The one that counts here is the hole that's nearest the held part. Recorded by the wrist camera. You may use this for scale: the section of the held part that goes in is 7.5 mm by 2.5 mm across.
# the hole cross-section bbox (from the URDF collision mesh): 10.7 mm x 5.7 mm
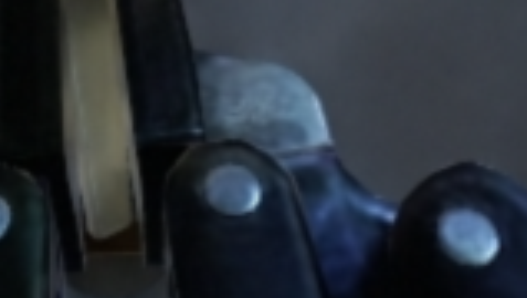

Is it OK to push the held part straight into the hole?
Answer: No. Roll the held part 26 degrees clockwise, as seen from its back end. Then guide it straight in.
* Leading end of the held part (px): (110, 228)
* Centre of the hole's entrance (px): (109, 236)
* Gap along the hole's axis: 2.1 mm
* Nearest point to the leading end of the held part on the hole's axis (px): (109, 229)
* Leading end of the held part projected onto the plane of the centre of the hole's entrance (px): (110, 235)
